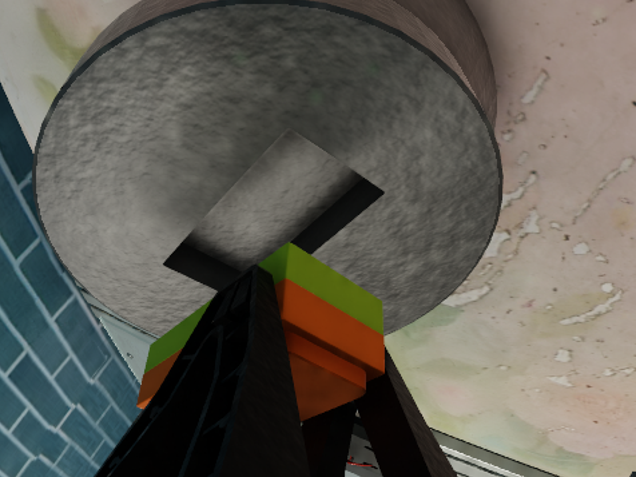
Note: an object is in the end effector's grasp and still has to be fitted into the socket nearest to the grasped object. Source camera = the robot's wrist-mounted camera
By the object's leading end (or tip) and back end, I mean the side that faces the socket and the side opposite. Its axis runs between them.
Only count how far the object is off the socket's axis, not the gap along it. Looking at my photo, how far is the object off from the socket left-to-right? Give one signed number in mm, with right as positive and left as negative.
-1.8 mm
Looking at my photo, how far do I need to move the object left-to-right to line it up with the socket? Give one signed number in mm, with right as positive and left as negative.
+1.8 mm
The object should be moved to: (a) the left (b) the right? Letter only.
b
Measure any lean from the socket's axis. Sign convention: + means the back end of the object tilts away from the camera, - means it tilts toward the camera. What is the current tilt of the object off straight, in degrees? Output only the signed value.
+1.8
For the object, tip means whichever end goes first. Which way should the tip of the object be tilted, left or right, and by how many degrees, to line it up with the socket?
Left, 3.9 degrees
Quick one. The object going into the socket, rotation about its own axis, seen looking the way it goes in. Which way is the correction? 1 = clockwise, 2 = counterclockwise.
2
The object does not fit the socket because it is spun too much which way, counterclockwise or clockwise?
clockwise
